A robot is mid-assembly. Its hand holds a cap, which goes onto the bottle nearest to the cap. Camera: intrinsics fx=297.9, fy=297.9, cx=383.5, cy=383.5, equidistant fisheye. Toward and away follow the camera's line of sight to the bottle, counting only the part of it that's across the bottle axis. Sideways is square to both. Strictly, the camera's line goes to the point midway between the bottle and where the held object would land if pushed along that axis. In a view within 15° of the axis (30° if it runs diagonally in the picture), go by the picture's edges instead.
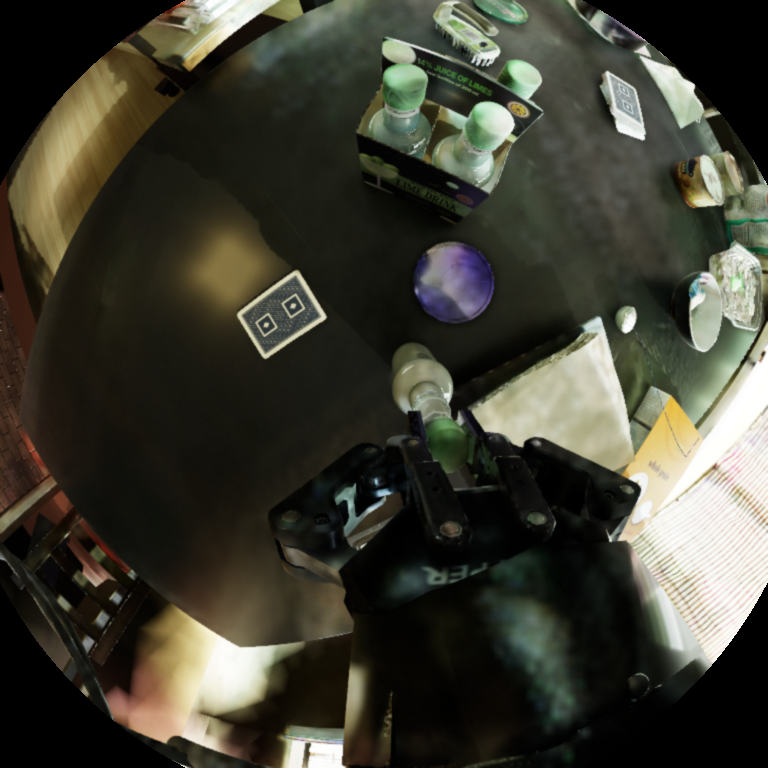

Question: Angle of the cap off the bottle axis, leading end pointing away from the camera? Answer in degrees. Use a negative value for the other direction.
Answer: 7.9
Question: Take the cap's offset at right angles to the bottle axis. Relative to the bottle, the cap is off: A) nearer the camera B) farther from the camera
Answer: B
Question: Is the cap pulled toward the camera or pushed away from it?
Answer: pushed
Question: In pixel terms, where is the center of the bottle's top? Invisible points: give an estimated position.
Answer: (437, 426)
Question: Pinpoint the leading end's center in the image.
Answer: (440, 437)
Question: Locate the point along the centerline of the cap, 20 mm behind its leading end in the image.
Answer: (446, 450)
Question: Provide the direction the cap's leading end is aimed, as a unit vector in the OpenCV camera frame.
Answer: [0.02, -0.17, 0.99]
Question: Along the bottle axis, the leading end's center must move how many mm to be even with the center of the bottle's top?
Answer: 4.6 mm
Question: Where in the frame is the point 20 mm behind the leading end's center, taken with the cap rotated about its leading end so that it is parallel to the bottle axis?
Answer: (446, 455)
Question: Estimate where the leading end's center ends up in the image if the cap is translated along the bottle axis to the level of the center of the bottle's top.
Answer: (438, 433)
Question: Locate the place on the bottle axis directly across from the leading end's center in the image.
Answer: (438, 430)
